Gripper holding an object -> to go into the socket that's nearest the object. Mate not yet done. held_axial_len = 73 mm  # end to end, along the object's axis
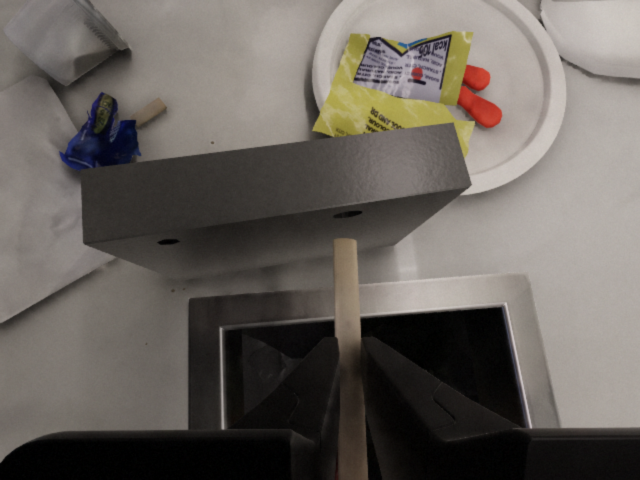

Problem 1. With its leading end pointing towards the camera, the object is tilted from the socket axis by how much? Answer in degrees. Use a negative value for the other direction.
-9.6
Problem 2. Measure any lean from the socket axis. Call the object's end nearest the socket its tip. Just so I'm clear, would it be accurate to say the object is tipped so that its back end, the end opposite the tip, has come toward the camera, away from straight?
Yes
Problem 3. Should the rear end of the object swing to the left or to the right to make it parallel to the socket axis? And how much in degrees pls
right, 8.6 degrees
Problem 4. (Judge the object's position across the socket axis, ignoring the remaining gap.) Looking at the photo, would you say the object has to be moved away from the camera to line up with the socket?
No
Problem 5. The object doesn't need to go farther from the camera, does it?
No, it doesn't.
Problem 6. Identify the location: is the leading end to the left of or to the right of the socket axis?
left
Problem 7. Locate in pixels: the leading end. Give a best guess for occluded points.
[344, 240]
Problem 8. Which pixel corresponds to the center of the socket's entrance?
[347, 214]
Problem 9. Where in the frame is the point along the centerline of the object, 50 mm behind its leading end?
[350, 398]
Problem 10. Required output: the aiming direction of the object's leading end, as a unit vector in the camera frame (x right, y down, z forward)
[-0.01, -0.93, 0.36]
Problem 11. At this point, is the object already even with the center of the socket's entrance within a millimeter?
no
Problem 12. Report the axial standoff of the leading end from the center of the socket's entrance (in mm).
8.0 mm
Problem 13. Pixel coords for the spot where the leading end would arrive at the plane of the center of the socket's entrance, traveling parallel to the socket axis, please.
[340, 219]
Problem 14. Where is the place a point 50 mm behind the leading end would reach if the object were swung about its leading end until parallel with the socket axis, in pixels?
[375, 392]
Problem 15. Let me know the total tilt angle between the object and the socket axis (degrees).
12.9 degrees
